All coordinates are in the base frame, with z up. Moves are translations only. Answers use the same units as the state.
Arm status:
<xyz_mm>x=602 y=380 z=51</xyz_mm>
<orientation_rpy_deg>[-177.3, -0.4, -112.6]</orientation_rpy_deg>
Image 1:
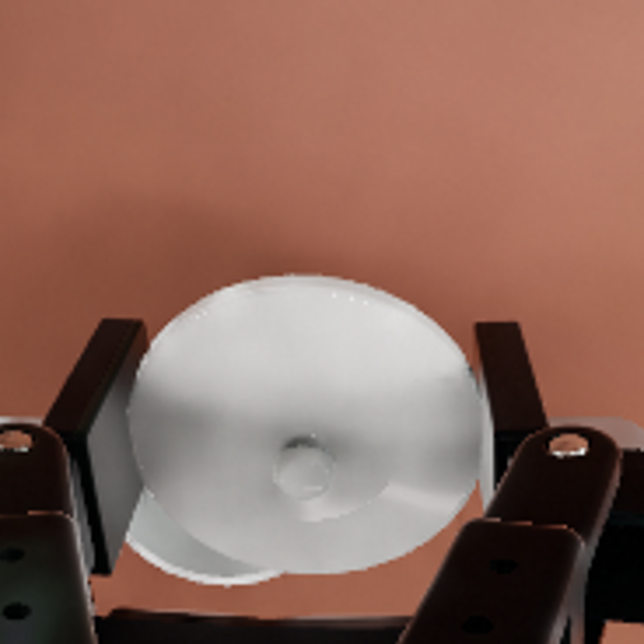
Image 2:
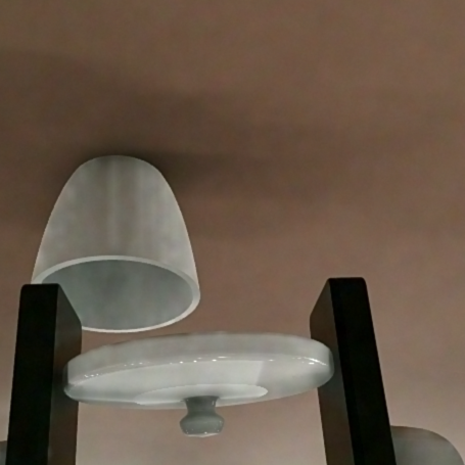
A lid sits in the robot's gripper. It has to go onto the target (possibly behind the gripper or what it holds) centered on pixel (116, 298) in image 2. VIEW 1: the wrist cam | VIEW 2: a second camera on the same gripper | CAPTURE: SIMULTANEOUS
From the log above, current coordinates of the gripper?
x=602 y=380 z=51
